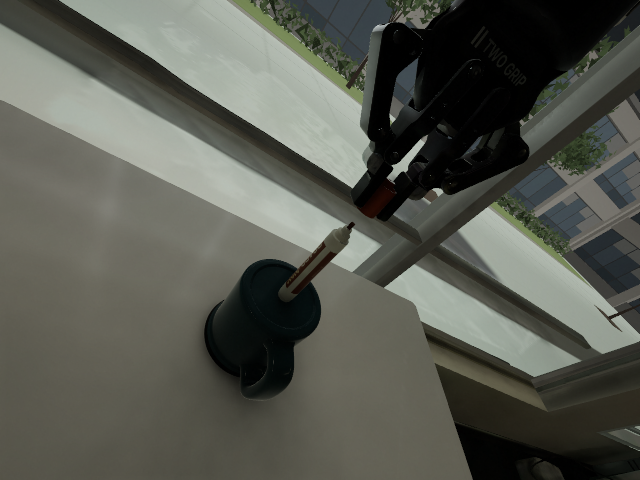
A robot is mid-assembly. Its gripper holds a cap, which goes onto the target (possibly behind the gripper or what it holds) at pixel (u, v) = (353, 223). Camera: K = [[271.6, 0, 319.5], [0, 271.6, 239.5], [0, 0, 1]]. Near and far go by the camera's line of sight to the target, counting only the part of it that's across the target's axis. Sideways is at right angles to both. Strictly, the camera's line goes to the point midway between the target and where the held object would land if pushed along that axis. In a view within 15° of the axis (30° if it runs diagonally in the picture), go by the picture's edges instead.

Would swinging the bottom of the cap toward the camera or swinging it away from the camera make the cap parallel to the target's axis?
Away
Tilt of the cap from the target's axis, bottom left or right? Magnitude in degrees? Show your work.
Bottom at (364, 210)
30 mm back along its center line: (390, 180)
If it were straight, that would be at (391, 182)
The difference has a component of 2.2 px left
At about 1.37 px/mm, that's 2.2 / 1.37 = 1.6 mm
Its rear end leans asin(1.6 / 30) = 3° that way, so its bottom points right
Answer: Right, 3°
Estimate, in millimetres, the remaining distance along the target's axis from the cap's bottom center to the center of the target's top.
14.5 mm
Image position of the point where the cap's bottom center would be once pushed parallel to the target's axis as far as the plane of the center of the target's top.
(353, 223)
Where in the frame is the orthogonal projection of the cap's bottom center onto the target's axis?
(364, 211)
